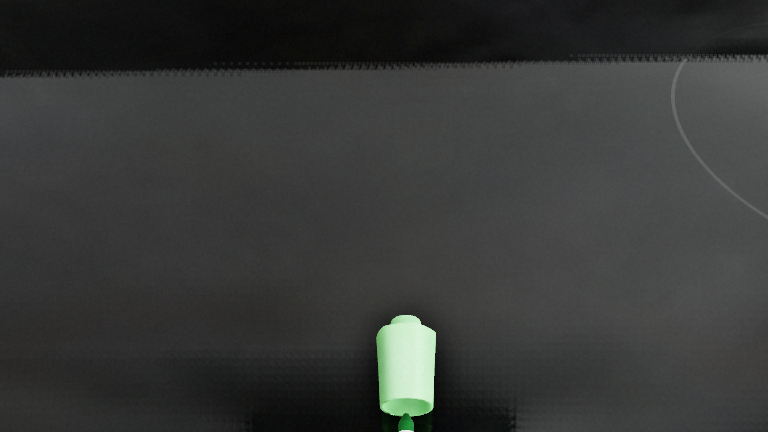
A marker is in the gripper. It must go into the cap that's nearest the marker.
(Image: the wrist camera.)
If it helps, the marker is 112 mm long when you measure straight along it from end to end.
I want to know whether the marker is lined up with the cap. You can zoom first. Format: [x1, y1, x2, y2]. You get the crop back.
[360, 322, 470, 432]
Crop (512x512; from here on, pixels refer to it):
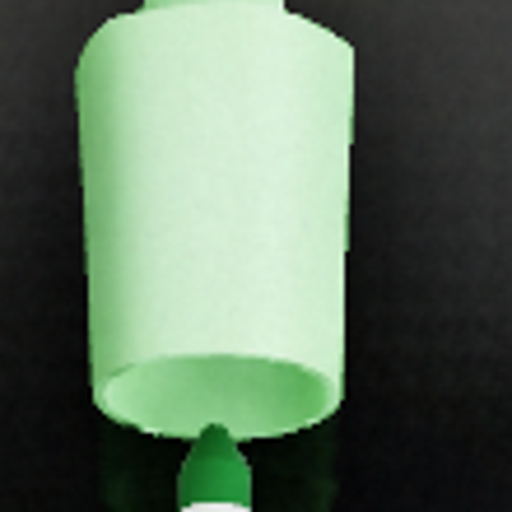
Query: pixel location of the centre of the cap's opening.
(216, 397)
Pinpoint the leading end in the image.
(214, 428)
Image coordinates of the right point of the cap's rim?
(330, 397)
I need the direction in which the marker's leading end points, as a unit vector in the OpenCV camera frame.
[0.02, -0.70, 0.72]
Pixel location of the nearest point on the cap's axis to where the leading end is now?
(217, 431)
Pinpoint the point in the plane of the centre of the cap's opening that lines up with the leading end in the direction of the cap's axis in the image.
(213, 394)
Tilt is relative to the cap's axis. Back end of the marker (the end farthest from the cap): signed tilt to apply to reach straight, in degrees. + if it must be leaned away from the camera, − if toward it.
8°
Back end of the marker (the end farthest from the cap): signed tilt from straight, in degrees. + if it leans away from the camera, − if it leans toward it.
-8°
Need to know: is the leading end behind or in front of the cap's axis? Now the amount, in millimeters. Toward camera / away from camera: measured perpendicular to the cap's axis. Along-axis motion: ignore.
0 mm
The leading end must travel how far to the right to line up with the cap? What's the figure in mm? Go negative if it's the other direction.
0
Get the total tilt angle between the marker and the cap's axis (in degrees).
8 degrees
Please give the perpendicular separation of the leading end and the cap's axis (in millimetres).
0 mm
